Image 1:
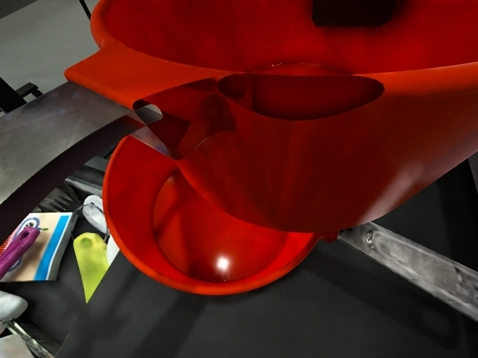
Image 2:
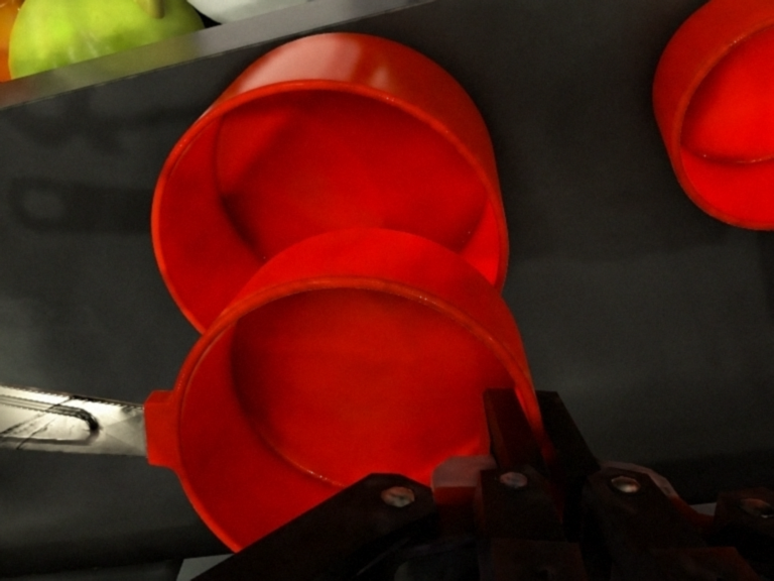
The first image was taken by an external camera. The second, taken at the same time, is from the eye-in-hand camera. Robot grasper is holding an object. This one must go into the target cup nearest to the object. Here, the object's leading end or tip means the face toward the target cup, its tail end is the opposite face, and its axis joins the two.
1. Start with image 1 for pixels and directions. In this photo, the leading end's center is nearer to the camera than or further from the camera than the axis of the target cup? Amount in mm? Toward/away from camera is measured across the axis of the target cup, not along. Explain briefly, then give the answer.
Image 1: leading end at [289, 123], target cup at [221, 167]
Image 2: leading end at [372, 369], target cup at [327, 255]
Let g be the gap along the axis, d the offset away from image 1's camera, and s the offset to the right in image 1
s ≈ 20.4 mm
In image 1 it looks 12.9 mm out along the axis: 0.54 g + 0.82 d - 0.2 s = 12.9
In image 2 it looks 22.5 mm out along the axis: 0.53 g - 0.54 d + 0.65 s = 22.5
Solving: g = 23.1 mm, d = 5.5 mm
Answer: 5.5 mm further

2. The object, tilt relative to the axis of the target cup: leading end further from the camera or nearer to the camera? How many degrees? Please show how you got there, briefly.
If it were straight, the object would be seen about 47° from end-on
It's seen about 50° from end-on
Its tail end leans 50 - 47 = 3° further from the camera, so its leading end points nearer to the camera
Answer: 3° nearer

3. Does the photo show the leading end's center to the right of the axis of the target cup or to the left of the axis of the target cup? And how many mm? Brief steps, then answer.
Leading end at [289, 123], target cup at [221, 167]
Gap along the axis ≈ 23.1 mm
Pushed straight in, it lands at [273, 164]
Its miss has a component of 50.5 px to the right
Scale that way ≈ 2.48 px/mm
Offset = 50.5 / 2.48 = 20.4 mm
Answer: 20.4 mm right

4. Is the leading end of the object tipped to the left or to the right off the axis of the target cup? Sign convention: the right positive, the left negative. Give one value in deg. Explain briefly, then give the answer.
Leading end at [289, 123]
20 mm back along its center line: [298, 54]
If it were straight, that would be at [313, 58]
The difference has a component of 15.4 px to the left
At about 4.47 px/mm, that's 15.4 / 4.47 = 3.4 mm
Its tail end leans asin(3.4 / 20) = 10° that way, so its leading end points to the right
Answer: 10

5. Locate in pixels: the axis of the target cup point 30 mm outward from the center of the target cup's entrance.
[219, 107]

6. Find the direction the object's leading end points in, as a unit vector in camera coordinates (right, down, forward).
[0.10, 0.57, 0.82]

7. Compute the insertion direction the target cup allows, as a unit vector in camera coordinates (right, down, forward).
[-0.06, 0.49, 0.87]

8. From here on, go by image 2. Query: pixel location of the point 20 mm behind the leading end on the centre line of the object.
[361, 414]

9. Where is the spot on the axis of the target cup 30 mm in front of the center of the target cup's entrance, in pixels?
[306, 327]

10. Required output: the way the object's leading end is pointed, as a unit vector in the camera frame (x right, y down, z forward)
[0.09, -0.38, 0.92]

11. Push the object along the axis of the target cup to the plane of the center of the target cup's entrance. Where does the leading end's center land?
[381, 312]

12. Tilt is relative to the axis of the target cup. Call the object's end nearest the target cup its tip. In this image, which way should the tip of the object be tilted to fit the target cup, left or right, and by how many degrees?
Left, 3 degrees

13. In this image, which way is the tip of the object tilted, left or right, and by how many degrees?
Right, 3 degrees

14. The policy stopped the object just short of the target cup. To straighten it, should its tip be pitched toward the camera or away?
Its tip should be pitched toward the camera.
